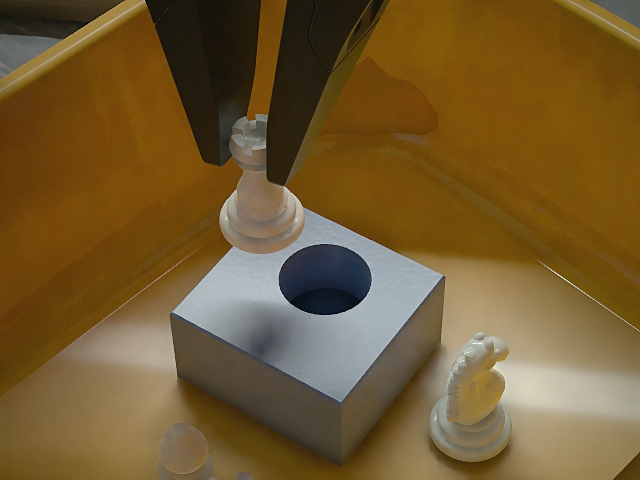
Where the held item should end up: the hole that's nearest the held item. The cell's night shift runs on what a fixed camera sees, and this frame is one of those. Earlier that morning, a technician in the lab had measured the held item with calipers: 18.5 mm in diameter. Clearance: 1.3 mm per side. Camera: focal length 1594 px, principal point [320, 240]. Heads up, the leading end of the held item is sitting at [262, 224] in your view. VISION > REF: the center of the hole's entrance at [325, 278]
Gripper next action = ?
Move the held item 13.4 mm right. Then push it straight in.

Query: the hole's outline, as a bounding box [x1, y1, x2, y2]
[278, 243, 371, 315]

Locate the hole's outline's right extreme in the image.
[371, 277]

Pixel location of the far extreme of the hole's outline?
[323, 243]

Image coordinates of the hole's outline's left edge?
[278, 280]

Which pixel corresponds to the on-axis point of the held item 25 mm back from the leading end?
[257, 142]

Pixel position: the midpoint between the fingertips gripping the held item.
[259, 165]

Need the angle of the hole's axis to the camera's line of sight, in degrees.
40 degrees

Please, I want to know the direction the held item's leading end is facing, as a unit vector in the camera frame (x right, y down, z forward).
[0.02, 0.66, 0.75]

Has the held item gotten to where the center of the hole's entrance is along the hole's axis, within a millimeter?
No

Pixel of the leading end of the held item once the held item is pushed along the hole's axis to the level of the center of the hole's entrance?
[265, 280]

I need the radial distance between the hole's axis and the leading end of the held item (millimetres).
13.4 mm
